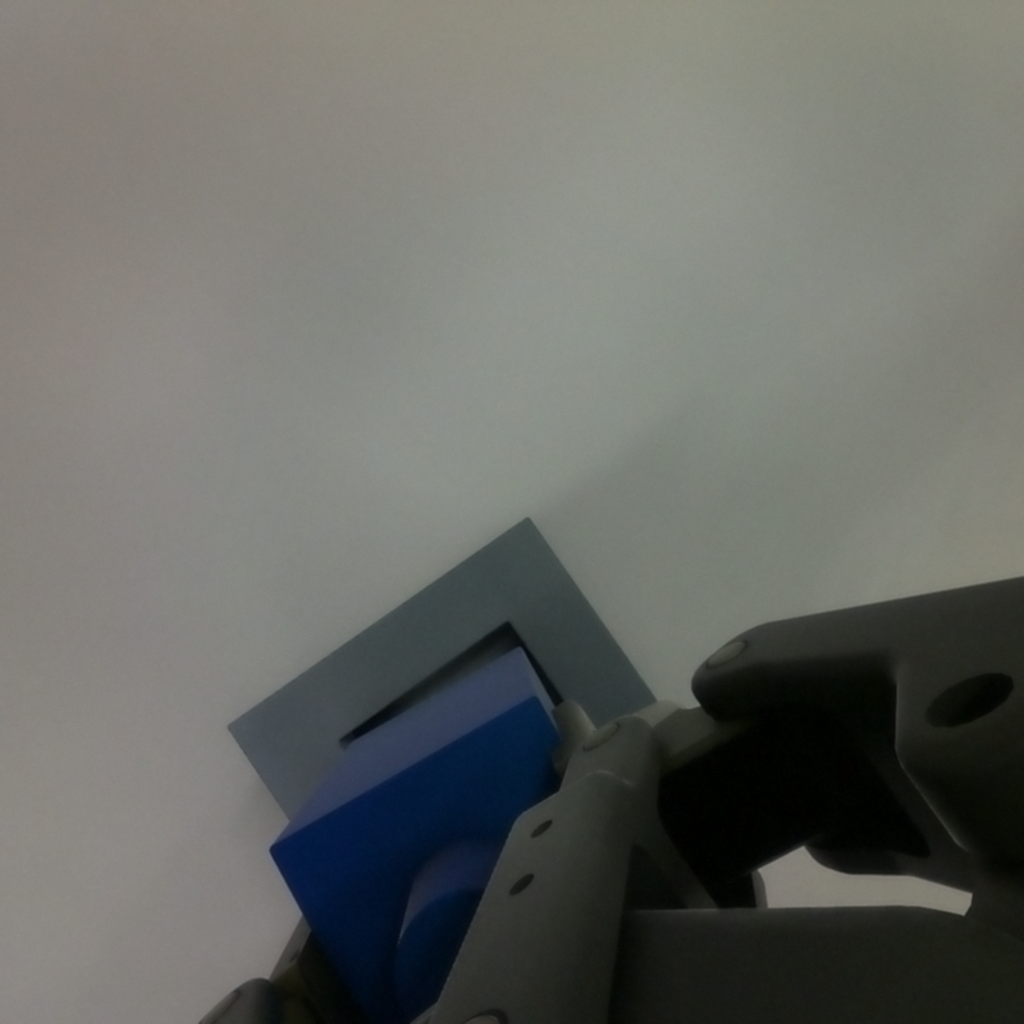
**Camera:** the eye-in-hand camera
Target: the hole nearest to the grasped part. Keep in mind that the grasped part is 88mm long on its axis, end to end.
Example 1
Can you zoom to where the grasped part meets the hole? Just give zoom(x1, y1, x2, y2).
zoom(200, 444, 780, 1024)
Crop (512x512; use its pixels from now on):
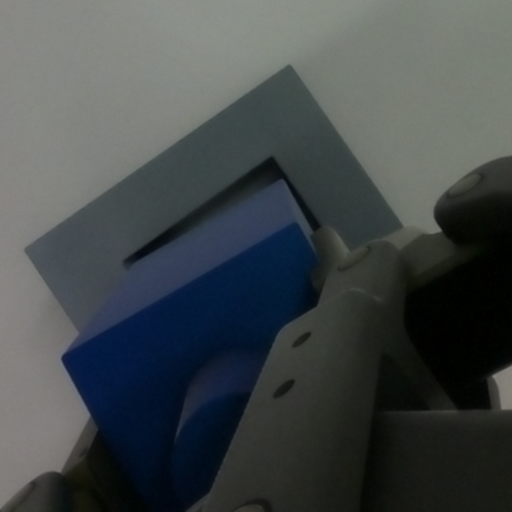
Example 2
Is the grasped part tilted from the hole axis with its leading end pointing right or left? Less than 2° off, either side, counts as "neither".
neither
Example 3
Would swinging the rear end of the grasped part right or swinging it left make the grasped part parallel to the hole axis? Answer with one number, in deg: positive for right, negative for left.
0.7
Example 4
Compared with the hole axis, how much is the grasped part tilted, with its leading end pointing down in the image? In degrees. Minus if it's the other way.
-0.9
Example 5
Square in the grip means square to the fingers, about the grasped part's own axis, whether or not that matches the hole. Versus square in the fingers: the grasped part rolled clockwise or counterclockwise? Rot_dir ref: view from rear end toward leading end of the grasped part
Clockwise
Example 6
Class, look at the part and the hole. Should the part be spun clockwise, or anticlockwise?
anticlockwise
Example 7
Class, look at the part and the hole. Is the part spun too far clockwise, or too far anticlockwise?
clockwise
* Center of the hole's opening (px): x=249, y=284
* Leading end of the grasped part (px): x=250, y=296
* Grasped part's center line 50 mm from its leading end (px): x=247, y=365
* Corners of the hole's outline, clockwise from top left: x=120, y=262, x=272, y=154, x=377, y=306, x=226, y=417
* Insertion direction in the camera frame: [-0.03, 0.07, 1.00]
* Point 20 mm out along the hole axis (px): x=249, y=302
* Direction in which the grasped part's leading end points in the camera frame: [-0.02, 0.06, 1.00]
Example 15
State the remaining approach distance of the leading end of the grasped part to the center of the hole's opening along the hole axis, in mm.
Hard to tell when looking along the axis: probably 9 to 31 mm. A look from the side would settle it.
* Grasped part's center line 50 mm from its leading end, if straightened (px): x=250, y=361
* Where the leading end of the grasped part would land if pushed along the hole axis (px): x=250, y=283
